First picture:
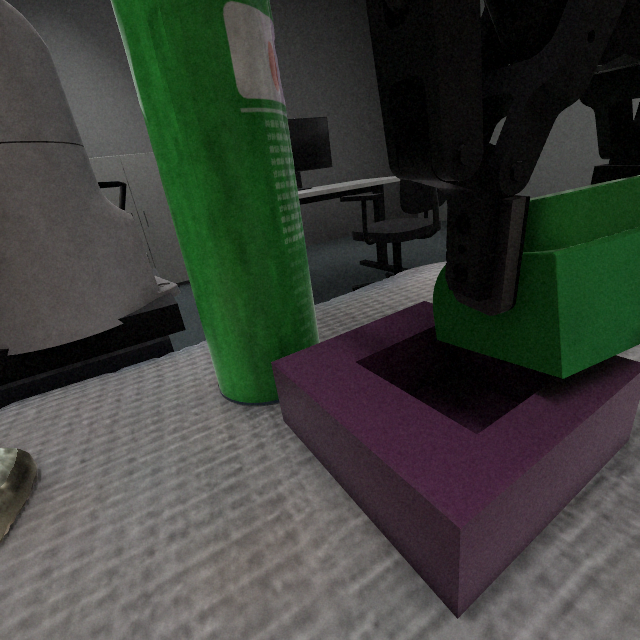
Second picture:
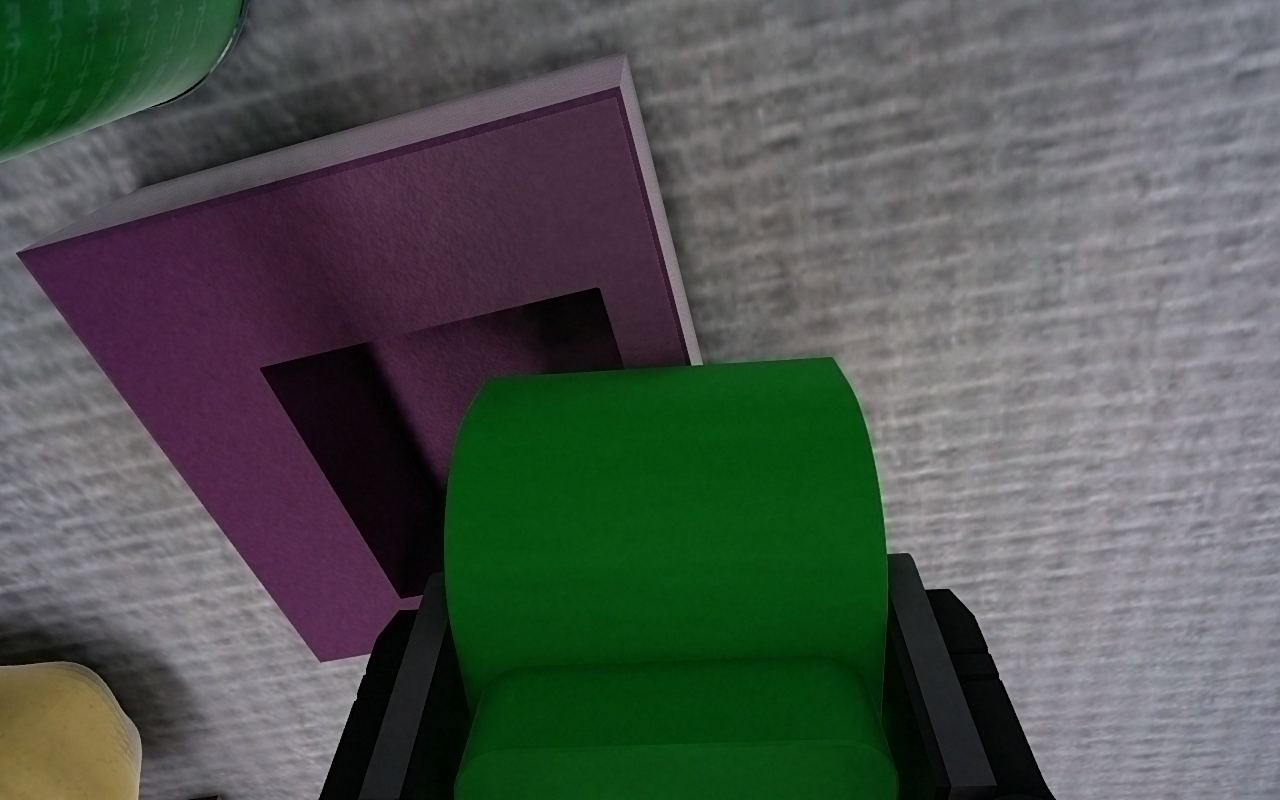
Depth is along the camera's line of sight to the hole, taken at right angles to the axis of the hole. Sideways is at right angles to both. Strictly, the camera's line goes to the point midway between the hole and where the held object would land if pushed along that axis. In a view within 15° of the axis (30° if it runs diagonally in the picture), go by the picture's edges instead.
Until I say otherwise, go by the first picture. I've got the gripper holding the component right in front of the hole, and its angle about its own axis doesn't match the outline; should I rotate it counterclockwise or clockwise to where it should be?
Rotate it 10° counterclockwise.
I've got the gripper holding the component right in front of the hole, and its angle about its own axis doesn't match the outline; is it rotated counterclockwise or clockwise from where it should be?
It's rotated 10° clockwise from where it should be.
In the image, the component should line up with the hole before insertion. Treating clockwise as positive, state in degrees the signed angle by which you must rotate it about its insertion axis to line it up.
-10°
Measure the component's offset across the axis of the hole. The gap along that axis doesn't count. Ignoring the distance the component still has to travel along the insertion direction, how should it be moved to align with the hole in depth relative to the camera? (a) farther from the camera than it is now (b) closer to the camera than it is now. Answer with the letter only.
b
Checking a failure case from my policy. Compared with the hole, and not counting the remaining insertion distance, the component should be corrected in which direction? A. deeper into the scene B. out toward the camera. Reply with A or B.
B
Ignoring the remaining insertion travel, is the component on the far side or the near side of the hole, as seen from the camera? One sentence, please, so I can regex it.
It is on the far side.
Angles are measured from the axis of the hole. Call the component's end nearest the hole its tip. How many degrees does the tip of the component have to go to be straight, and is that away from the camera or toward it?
6°, away from the camera
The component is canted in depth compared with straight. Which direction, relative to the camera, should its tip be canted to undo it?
Away from the camera
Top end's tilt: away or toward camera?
away
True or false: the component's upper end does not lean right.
true
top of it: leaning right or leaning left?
left
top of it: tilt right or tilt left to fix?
right
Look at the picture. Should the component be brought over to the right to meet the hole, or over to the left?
left
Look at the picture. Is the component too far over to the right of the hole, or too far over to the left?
right
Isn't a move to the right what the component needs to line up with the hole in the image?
No
